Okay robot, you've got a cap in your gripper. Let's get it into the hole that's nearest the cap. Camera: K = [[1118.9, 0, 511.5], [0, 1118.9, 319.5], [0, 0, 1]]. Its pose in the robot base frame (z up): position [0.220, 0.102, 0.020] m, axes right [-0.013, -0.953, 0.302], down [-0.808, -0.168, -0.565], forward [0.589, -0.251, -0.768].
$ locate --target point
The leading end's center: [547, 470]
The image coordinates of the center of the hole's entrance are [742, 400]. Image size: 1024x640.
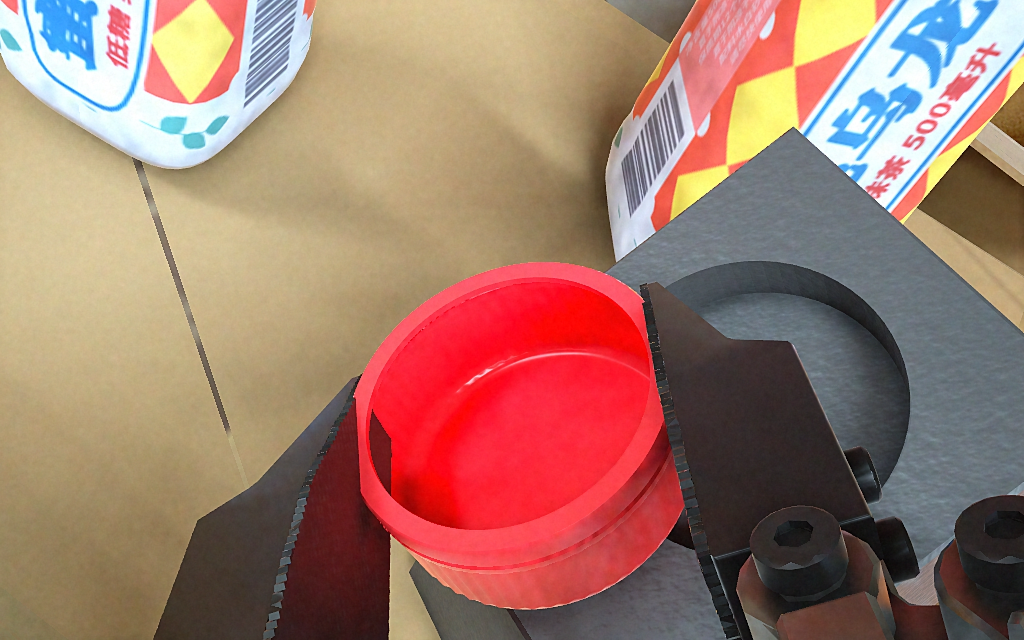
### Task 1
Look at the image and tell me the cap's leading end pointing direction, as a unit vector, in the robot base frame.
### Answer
[-0.05, -0.59, -0.81]

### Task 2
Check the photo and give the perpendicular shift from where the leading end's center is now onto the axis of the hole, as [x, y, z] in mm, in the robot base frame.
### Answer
[11.8, -17.7, 15.9]

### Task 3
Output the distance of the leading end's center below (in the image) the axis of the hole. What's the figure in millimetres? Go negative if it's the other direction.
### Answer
14

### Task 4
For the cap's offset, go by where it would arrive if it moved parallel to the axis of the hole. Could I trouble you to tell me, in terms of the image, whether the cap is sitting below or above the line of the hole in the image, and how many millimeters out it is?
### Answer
Below, 14 mm

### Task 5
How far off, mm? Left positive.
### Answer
23 mm

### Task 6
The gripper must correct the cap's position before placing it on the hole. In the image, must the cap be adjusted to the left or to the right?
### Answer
To the right

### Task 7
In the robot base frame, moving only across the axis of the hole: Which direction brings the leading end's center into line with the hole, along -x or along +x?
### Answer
+x

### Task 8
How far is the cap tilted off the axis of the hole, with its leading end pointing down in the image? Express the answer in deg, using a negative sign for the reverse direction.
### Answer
11.7
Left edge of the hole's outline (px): [590, 420]
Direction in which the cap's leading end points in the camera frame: [0.31, 0.60, 0.74]
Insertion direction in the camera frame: [0.34, 0.42, 0.84]
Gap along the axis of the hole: 19 mm
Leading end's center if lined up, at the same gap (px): [719, 348]
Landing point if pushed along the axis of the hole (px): [588, 510]
